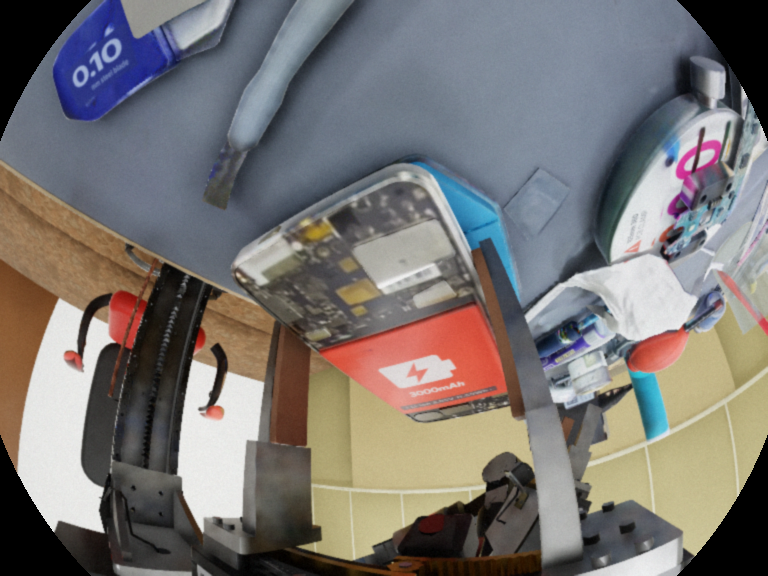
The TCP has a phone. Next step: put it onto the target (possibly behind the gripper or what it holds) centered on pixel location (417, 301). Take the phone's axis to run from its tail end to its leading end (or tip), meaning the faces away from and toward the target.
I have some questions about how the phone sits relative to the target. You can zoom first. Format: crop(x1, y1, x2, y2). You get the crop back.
crop(160, 50, 630, 520)
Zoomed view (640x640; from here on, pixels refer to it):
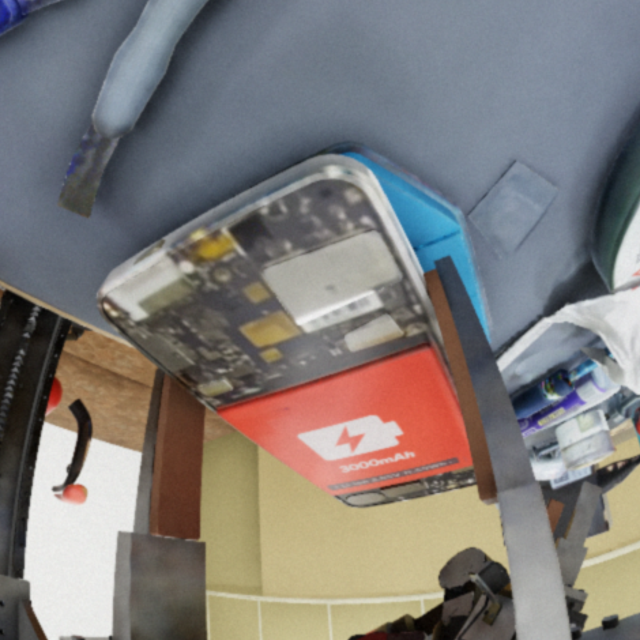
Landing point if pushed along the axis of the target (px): [349, 349]
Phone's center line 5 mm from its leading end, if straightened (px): [359, 418]
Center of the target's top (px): [350, 342]
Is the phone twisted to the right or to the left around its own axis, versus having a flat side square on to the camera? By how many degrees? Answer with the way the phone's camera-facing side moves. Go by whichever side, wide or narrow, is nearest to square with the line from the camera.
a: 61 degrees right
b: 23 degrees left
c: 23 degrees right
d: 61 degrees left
b
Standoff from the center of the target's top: 20.2 mm
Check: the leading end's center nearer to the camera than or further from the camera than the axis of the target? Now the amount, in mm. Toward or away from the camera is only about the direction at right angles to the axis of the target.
Further, 4.5 mm
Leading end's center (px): [357, 403]
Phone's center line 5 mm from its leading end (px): [357, 417]
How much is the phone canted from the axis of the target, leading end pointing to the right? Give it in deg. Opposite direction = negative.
5
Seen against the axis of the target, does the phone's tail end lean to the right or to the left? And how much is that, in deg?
Left, 5 degrees
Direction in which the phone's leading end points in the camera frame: [0.06, -0.71, 0.71]
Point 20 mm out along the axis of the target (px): [357, 397]
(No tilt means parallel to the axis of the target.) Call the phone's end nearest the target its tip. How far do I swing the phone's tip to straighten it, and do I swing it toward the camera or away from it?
11°, toward the camera
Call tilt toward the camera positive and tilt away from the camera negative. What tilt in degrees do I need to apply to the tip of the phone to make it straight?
+11°
